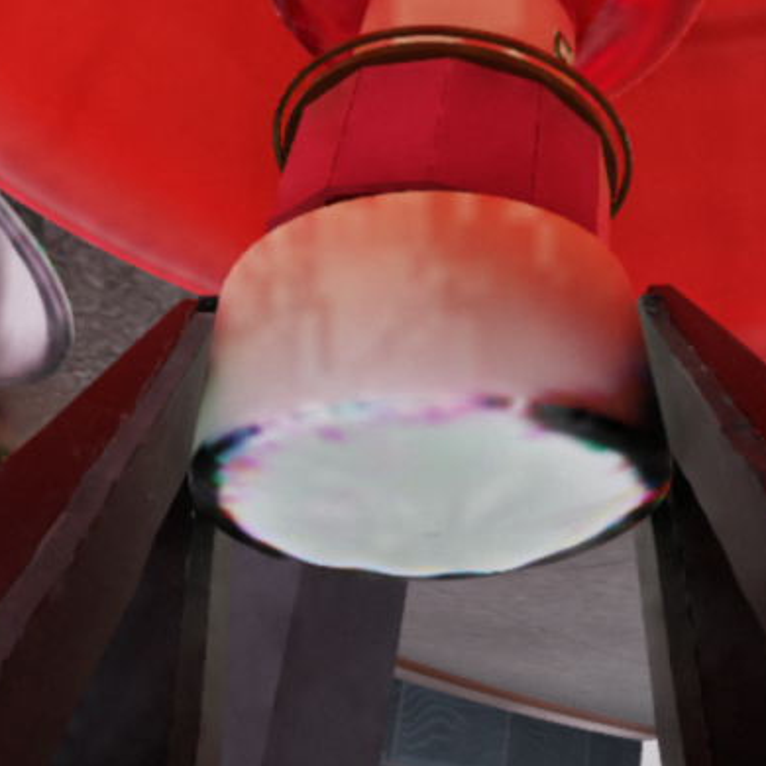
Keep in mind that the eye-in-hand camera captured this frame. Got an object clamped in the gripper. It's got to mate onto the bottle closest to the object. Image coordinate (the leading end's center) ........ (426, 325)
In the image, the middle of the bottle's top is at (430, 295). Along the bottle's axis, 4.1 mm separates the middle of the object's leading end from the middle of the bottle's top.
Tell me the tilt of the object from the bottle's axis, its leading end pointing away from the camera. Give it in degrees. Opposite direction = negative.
+4
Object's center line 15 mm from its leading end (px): (429, 446)
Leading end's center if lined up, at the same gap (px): (425, 326)
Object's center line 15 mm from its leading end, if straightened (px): (406, 448)
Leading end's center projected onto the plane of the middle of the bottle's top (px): (431, 294)
